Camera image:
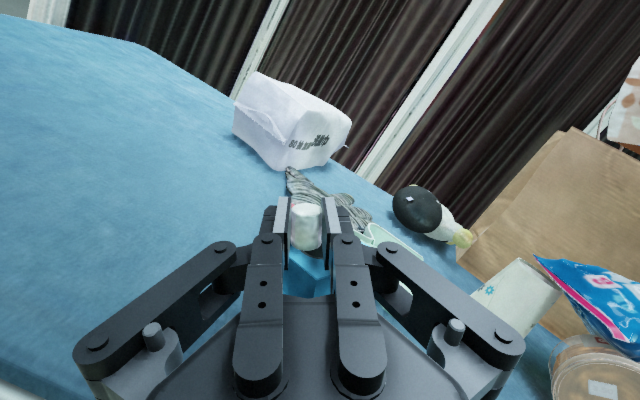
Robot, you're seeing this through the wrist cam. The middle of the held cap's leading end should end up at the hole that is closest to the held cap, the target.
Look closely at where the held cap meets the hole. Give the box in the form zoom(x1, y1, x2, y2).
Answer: zoom(260, 200, 370, 310)
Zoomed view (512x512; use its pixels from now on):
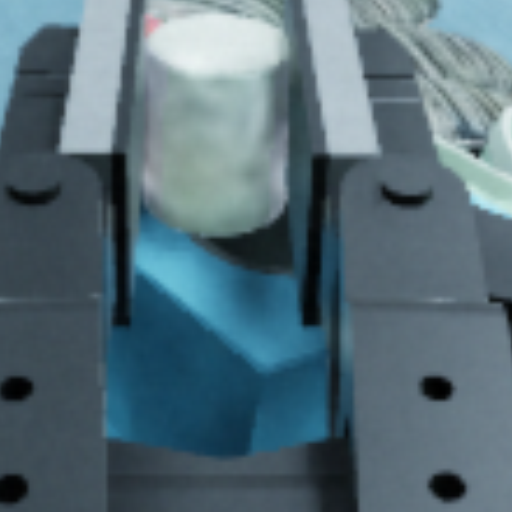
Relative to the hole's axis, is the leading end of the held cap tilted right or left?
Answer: right
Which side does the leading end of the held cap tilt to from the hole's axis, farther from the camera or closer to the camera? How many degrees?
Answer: farther, 6 degrees
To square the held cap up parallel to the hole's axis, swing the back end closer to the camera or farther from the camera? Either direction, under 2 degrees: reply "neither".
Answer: farther
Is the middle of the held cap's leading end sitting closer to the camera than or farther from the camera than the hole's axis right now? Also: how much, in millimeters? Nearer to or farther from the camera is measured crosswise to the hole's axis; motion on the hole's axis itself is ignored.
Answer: closer, 0.7 mm
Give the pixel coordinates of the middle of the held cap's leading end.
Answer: (214, 202)
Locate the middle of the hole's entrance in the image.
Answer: (271, 232)
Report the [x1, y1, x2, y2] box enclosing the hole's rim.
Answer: [198, 199, 343, 268]
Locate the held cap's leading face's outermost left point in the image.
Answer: (143, 197)
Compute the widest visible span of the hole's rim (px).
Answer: 147 px
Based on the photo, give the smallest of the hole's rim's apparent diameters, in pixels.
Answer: 63 px
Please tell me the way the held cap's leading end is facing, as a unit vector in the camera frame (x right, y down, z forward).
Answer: [-0.04, 0.93, 0.36]
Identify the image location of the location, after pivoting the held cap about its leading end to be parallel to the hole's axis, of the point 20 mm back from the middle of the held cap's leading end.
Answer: (243, 49)
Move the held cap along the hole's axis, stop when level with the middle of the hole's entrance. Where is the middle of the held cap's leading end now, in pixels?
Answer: (211, 223)
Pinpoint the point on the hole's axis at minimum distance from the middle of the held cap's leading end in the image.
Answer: (275, 211)
